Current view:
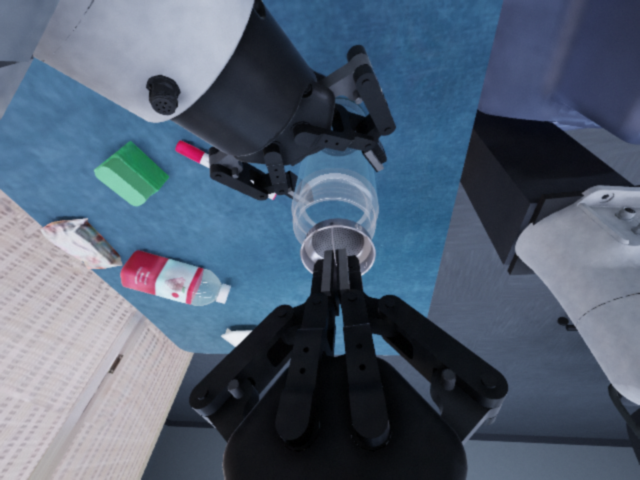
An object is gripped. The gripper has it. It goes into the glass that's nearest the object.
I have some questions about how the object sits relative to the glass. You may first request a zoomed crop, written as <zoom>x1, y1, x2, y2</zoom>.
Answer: <zoom>250, 110, 430, 290</zoom>
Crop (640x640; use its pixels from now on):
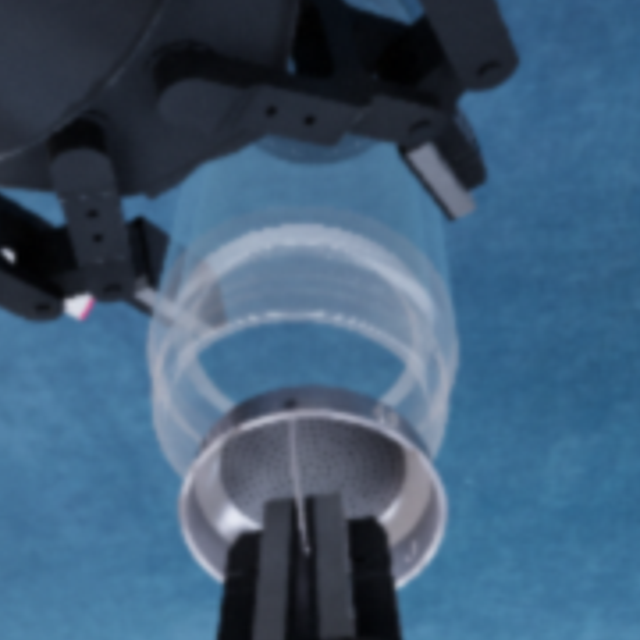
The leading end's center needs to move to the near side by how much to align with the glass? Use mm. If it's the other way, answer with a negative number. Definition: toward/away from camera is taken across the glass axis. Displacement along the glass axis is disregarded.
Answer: 0.0
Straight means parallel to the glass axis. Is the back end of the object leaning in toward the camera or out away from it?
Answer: toward
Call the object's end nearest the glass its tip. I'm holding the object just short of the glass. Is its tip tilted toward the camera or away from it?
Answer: Away from the camera.
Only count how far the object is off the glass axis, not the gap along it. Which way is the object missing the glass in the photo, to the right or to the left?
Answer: It's missing it to the right.
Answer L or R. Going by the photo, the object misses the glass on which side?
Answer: R
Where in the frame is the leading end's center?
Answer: (312, 470)
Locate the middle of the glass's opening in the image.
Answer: (297, 428)
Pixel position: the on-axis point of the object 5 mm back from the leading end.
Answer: (311, 486)
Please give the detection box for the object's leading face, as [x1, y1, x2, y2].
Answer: [208, 384, 417, 546]
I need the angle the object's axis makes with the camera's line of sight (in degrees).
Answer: 39 degrees
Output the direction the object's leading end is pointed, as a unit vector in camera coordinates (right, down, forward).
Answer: [0.06, -0.63, 0.78]
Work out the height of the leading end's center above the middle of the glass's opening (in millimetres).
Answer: 12.4 mm
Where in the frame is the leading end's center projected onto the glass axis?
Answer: (295, 470)
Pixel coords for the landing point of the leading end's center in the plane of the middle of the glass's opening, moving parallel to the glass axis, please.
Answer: (313, 429)
